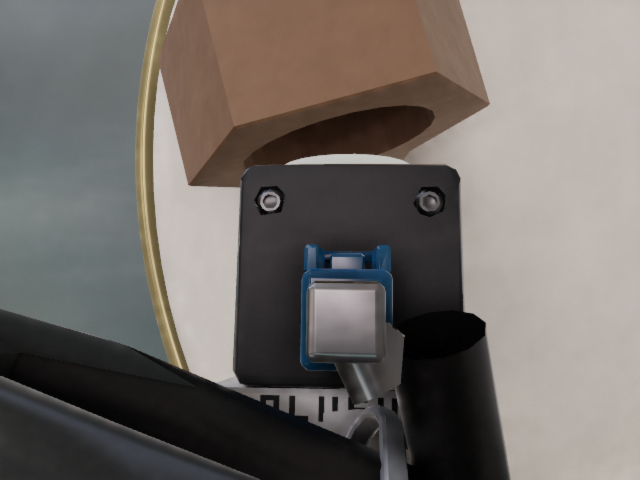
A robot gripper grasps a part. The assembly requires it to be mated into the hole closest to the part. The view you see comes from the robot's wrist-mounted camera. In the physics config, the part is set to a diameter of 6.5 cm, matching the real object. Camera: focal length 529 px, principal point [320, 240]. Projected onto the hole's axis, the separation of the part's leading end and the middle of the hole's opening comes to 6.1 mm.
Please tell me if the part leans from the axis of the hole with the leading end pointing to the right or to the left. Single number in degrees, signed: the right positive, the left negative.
14

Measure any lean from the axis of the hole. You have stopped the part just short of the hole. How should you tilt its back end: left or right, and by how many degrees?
Right, 14°

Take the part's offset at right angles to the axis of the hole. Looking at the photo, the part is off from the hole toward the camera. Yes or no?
No

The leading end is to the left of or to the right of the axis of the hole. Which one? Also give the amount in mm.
right, 1 mm
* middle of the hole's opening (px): [338, 146]
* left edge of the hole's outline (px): [244, 173]
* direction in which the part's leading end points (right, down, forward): [0.00, -1.00, 0.08]
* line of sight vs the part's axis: 78°
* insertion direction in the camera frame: [-0.25, -0.96, 0.08]
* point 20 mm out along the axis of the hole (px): [353, 203]
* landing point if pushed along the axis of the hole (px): [341, 153]
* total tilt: 14°
